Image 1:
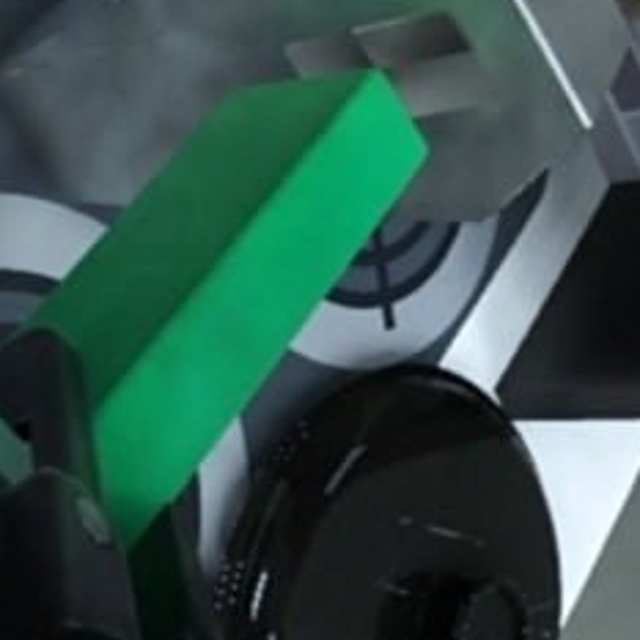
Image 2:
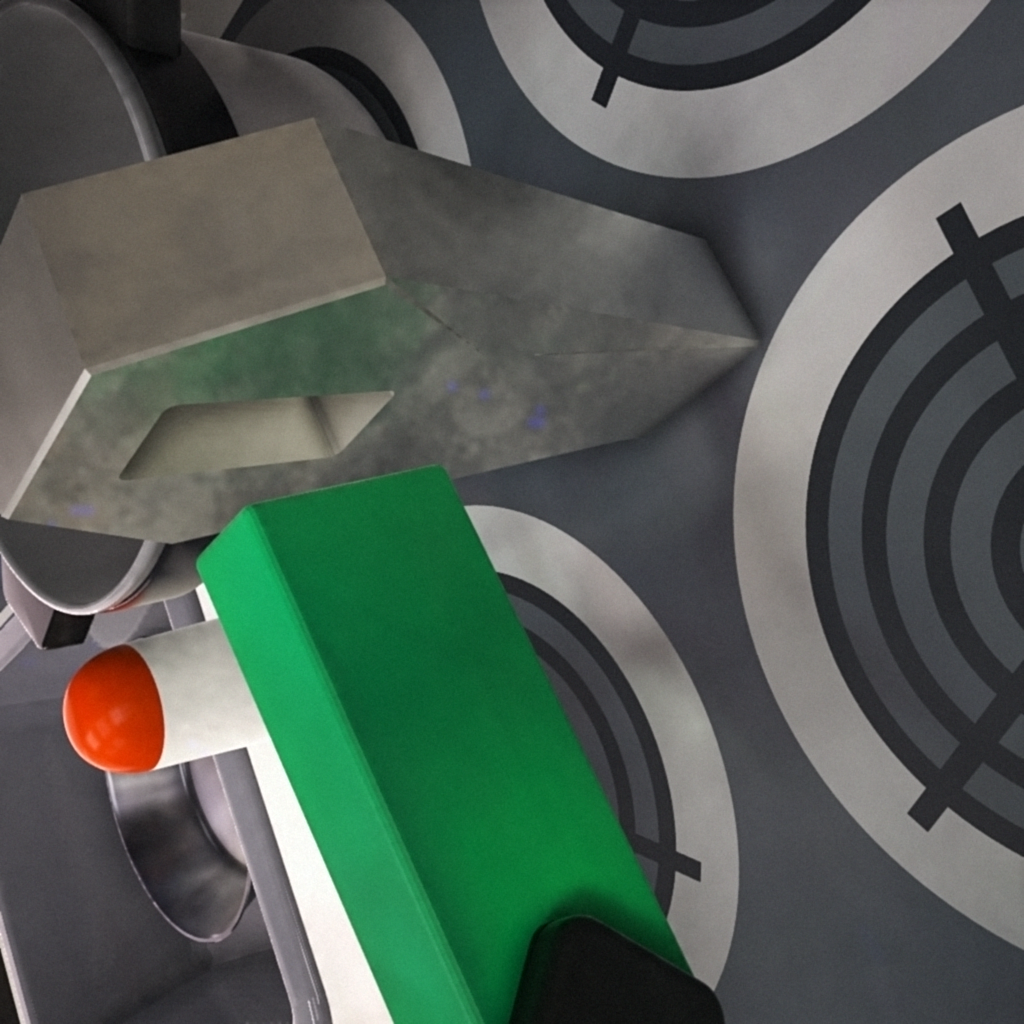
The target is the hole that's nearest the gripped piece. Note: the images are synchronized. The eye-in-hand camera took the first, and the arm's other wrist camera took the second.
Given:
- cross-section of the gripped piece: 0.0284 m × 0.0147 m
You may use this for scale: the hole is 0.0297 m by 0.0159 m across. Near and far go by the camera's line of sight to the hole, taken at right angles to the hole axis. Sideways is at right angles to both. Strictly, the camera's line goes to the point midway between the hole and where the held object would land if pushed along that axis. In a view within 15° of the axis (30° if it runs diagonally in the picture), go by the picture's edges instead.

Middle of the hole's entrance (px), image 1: [387, 72]
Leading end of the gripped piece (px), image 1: [328, 117]
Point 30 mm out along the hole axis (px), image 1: [286, 223]
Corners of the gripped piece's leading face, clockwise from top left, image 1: [229, 85], [381, 61], [435, 151], [282, 165]
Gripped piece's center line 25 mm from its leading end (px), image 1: [226, 243]
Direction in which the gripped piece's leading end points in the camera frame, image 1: [0.53, -0.60, 0.60]
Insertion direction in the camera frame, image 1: [0.47, -0.60, 0.64]
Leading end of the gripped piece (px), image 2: [322, 507]
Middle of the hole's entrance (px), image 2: [262, 434]
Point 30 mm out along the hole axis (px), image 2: [358, 673]
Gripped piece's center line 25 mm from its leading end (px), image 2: [413, 704]
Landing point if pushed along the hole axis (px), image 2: [292, 435]
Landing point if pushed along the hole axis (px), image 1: [359, 72]
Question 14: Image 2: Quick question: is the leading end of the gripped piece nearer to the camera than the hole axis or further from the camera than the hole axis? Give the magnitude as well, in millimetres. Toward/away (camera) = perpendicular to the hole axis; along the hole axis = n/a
3.4 mm further
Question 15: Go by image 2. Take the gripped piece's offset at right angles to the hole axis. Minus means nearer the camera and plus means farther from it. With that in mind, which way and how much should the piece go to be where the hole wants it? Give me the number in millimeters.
-3.4 mm
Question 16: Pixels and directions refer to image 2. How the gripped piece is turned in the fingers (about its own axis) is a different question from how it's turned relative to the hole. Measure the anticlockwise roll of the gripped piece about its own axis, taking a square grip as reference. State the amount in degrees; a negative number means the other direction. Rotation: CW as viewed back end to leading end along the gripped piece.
-3
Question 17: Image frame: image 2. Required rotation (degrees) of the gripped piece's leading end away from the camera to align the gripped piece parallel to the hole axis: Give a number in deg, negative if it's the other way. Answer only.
+3
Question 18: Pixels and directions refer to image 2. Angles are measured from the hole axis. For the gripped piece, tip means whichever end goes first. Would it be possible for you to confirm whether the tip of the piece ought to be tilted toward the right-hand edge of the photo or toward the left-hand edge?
It ought to be tilted toward the right-hand edge.
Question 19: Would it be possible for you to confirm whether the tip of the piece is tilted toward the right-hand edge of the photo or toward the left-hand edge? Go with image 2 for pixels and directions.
It is tilted toward the left-hand edge.
